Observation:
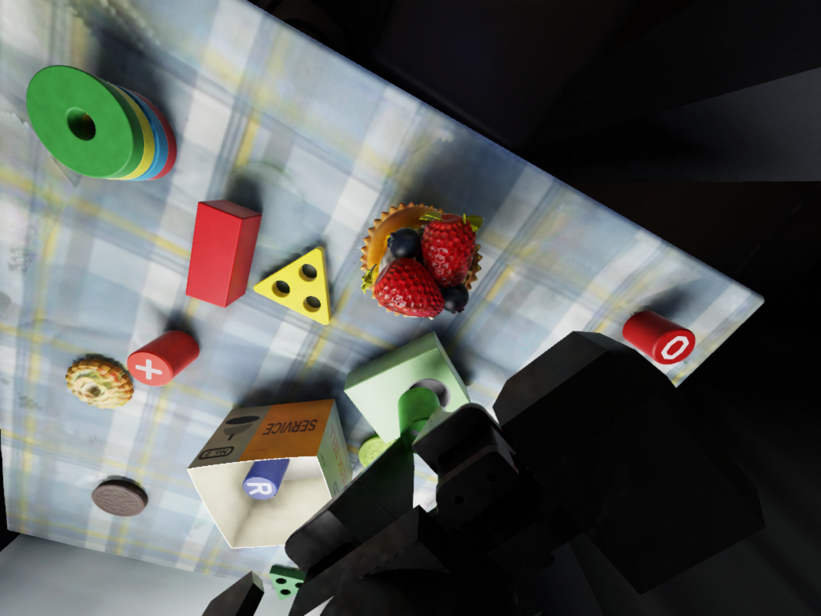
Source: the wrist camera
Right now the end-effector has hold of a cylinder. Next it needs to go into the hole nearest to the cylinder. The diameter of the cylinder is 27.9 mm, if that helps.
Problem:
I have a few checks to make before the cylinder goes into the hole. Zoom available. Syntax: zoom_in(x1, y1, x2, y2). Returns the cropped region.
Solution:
zoom_in(350, 330, 480, 460)
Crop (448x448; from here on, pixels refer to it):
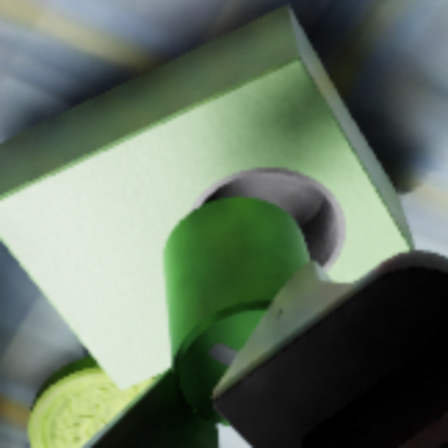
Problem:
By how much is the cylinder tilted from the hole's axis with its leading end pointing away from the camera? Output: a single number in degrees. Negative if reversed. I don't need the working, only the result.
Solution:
1
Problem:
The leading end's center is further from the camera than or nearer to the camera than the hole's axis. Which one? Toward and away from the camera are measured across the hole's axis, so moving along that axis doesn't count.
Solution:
Nearer
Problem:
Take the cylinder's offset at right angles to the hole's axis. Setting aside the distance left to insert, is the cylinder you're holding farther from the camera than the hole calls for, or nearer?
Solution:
Nearer
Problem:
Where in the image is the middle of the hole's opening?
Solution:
(264, 234)
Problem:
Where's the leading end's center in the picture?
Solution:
(233, 252)
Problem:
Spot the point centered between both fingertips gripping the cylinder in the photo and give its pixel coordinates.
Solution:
(256, 328)
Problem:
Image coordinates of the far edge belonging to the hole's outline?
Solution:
(270, 292)
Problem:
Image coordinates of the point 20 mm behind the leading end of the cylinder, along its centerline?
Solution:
(247, 327)
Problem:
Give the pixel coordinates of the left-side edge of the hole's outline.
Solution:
(190, 241)
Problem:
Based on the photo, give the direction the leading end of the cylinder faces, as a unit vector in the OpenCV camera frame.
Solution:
[-0.10, -0.37, 0.93]
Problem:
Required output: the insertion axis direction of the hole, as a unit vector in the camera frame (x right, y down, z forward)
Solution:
[-0.03, -0.39, 0.92]
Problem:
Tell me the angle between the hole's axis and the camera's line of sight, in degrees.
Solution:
40 degrees
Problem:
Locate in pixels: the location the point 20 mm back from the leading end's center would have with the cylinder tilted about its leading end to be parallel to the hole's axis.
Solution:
(239, 329)
